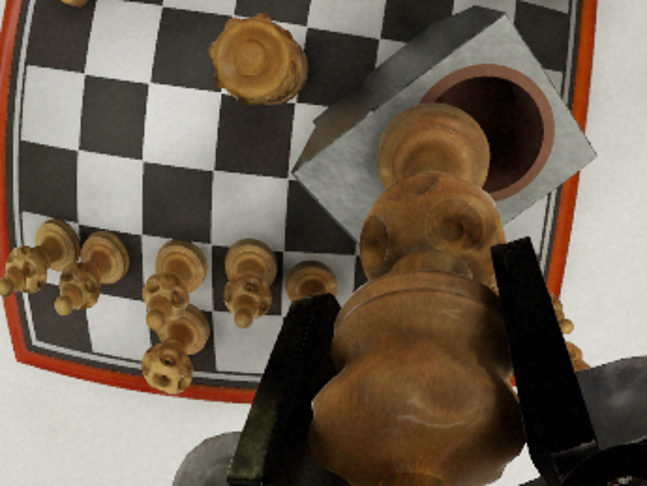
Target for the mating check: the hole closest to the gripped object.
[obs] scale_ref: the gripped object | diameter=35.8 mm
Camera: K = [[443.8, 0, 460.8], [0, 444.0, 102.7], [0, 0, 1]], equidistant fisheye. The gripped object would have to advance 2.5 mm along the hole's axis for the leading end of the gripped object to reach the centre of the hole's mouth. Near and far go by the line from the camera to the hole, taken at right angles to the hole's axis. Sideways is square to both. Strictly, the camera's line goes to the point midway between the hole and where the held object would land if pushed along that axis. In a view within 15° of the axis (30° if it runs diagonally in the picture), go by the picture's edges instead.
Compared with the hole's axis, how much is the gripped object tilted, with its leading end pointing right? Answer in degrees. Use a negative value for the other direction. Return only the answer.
5

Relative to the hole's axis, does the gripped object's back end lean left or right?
left

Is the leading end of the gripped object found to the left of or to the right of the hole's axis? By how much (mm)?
left, 17.5 mm

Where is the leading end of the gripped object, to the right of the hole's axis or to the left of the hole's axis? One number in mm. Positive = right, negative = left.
-17.5
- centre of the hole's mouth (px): [484, 137]
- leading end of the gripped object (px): [433, 155]
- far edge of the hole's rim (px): [503, 188]
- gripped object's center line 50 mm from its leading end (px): [434, 241]
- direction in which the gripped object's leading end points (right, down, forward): [-0.07, -0.26, 0.96]
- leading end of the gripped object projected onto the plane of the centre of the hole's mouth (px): [432, 152]
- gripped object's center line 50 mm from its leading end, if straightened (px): [453, 238]
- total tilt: 5°
